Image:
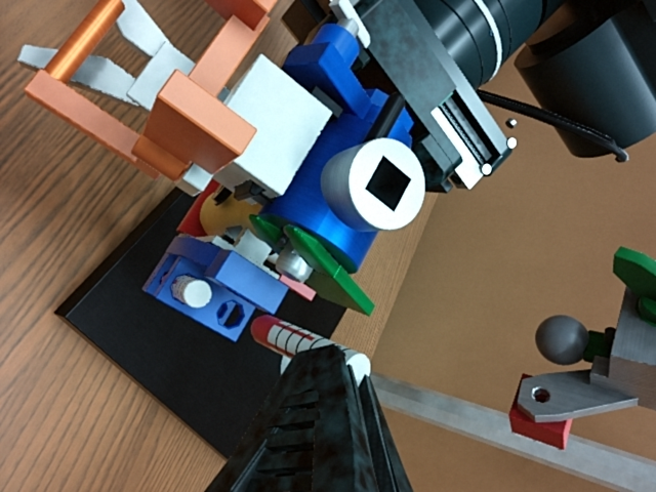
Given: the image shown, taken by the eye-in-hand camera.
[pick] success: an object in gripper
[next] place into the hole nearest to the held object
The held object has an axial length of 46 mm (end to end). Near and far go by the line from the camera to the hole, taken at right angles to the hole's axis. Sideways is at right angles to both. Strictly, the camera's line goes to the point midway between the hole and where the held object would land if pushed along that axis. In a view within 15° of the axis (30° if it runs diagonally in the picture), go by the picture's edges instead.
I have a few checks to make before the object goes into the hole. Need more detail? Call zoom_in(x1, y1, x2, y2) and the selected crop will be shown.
zoom_in(160, 210, 340, 390)
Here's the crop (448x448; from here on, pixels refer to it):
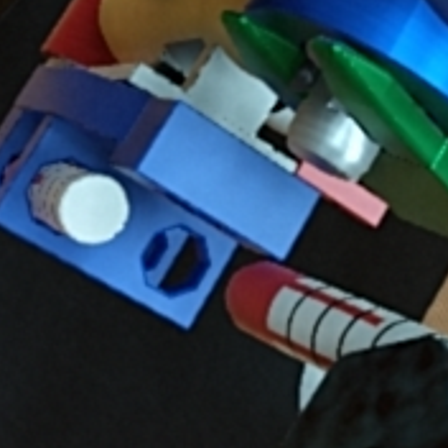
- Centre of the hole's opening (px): (175, 260)
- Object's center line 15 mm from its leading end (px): (314, 322)
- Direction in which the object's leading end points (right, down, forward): [-0.63, -0.11, 0.77]
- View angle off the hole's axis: 20°
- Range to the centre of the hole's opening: 19.1 cm
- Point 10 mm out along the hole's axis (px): (196, 270)
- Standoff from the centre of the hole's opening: 34.7 mm
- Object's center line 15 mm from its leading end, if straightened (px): (294, 312)
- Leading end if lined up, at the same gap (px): (259, 298)
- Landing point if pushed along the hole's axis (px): (165, 255)

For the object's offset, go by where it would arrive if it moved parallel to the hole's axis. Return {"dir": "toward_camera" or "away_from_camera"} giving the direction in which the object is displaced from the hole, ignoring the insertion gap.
{"dir": "toward_camera"}

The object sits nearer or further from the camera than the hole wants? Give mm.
Nearer, 1.8 mm.

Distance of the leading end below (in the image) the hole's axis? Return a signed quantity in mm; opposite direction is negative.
-0.2

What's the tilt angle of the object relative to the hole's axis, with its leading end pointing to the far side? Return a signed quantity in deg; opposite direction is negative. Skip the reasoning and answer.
-12

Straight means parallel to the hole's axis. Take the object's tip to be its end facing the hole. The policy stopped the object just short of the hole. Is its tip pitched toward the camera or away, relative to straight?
Its tip is pitched toward the camera.
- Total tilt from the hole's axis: 12°
